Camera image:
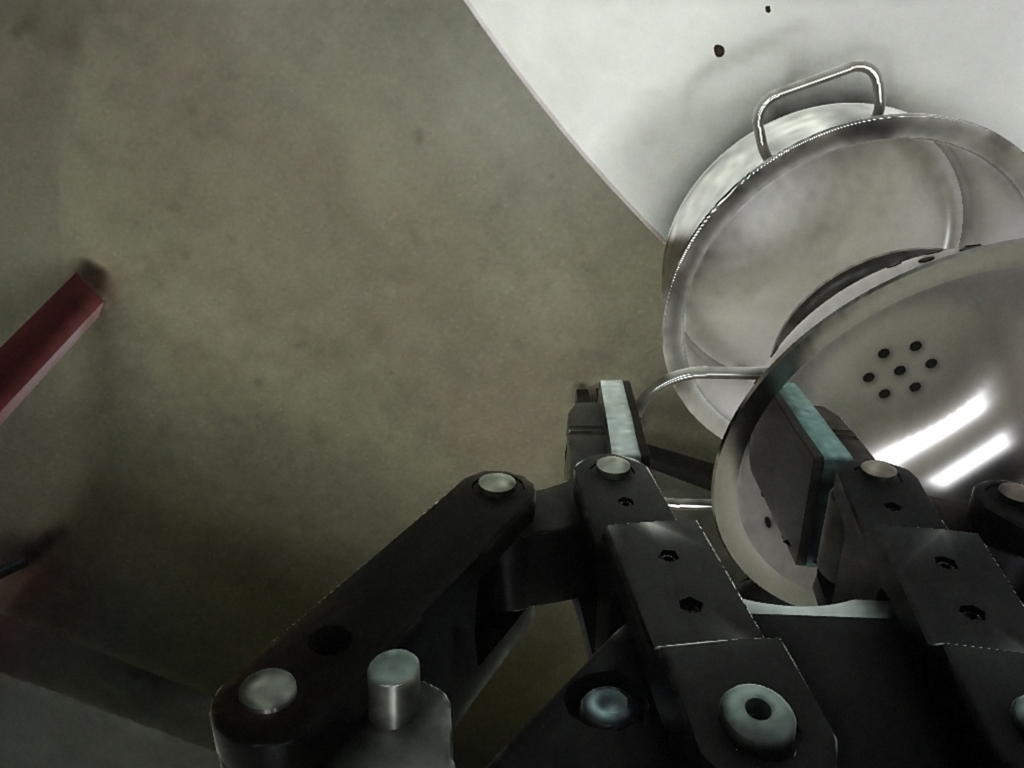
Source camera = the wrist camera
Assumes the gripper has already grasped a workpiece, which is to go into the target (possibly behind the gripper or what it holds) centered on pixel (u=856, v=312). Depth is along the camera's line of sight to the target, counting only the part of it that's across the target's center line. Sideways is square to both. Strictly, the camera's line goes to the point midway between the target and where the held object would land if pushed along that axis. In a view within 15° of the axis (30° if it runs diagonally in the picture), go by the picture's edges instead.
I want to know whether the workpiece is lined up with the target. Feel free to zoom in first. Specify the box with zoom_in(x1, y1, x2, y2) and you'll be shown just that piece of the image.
zoom_in(424, 0, 1024, 600)
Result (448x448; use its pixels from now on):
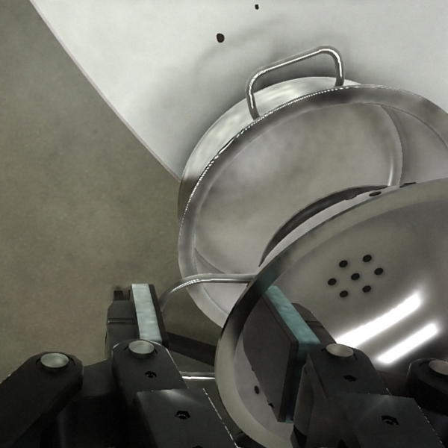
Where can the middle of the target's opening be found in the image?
(323, 233)
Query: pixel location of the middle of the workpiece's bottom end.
(346, 264)
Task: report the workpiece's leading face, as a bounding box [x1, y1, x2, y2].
[258, 184, 440, 330]
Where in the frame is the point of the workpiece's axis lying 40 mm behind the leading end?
(405, 347)
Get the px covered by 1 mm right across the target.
3.1
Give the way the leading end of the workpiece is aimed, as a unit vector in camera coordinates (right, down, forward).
[0.00, -0.59, 0.81]
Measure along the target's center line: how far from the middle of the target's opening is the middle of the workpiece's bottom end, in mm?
17.9 mm
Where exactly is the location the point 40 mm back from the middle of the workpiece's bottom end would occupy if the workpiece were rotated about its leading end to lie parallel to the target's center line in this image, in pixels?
(409, 343)
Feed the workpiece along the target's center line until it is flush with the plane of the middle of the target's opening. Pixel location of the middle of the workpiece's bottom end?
(324, 237)
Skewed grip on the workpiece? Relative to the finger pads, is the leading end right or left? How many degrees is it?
Left, 2°
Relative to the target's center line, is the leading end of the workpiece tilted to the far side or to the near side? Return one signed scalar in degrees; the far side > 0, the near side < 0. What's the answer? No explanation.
-1
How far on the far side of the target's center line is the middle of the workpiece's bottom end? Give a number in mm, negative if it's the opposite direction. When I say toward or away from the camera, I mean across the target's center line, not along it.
+1.7
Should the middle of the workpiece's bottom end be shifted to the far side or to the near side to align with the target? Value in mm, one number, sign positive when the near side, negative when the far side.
+1.7
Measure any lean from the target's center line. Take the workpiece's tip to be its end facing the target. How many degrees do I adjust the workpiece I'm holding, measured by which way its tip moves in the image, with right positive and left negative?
-2°
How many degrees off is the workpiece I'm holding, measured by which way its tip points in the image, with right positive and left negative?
2°
